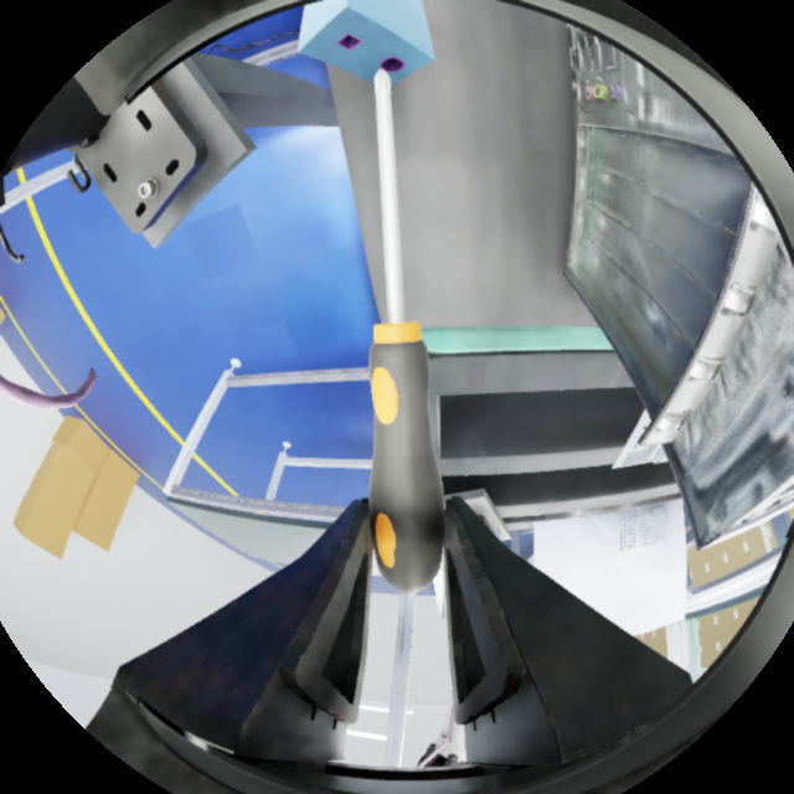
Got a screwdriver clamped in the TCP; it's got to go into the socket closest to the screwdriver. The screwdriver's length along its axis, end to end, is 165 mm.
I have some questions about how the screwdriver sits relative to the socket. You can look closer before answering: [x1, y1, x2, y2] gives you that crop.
[320, 20, 450, 150]
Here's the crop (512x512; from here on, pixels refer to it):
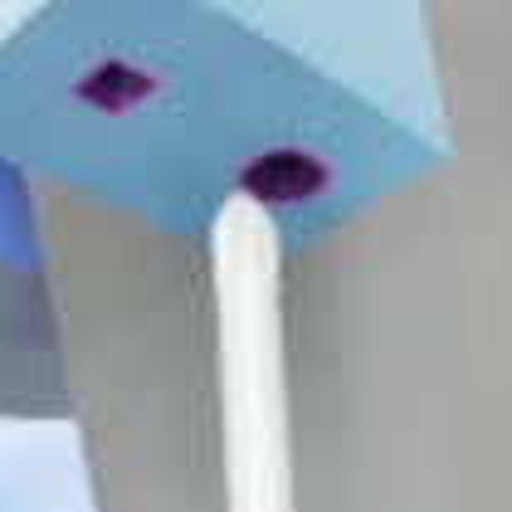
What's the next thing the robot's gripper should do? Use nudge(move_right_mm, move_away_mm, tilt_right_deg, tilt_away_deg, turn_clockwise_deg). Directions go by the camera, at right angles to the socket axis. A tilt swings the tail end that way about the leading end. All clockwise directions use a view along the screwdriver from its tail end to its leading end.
nudge(3.3, -0.3, 0, -1, 0)
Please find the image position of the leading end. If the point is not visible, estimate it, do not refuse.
[241, 198]
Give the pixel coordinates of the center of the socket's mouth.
[284, 177]
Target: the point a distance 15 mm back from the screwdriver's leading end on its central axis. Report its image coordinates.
[249, 328]
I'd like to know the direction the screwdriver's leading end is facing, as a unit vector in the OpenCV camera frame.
[-0.06, -0.97, -0.25]
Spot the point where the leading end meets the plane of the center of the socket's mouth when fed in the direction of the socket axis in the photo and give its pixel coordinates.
[240, 182]
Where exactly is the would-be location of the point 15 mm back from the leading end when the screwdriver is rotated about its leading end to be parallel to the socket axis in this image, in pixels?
[251, 326]
